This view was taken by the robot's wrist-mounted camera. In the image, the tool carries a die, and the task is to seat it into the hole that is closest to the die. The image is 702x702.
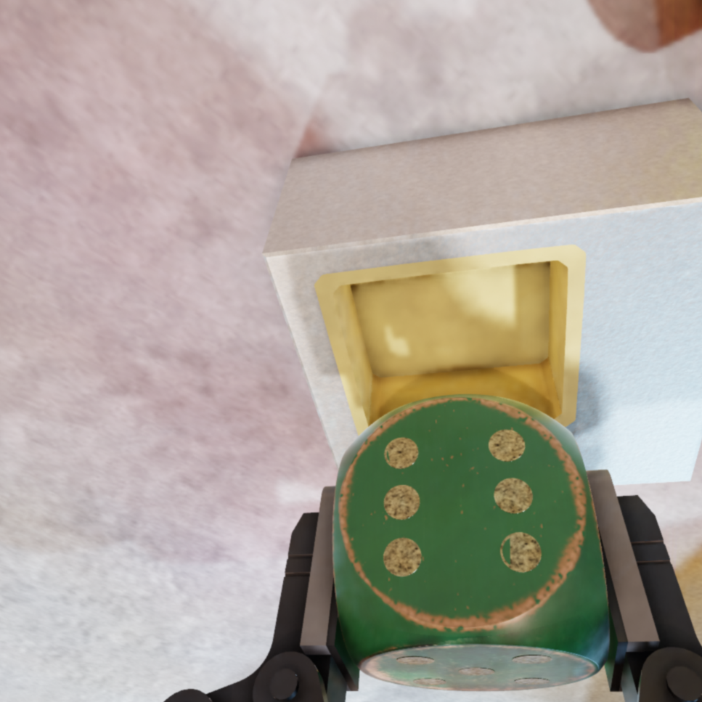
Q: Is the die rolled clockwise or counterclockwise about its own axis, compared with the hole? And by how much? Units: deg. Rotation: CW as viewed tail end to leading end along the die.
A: counterclockwise, 1.1 deg
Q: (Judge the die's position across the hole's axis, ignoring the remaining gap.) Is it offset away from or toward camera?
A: Away
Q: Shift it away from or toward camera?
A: Toward
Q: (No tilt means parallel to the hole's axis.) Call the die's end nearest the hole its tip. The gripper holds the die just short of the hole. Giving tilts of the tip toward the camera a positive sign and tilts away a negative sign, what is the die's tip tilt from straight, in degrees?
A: +9.8°
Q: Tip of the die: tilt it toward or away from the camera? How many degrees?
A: Away, 9.8°
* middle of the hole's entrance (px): [455, 358]
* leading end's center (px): [459, 444]
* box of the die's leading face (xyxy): [360, 389, 561, 487]
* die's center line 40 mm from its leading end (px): [472, 619]
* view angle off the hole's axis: 43.9 deg
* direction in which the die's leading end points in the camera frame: [0.03, -0.78, 0.62]
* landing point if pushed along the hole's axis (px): [456, 405]
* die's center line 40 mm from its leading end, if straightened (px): [471, 607]
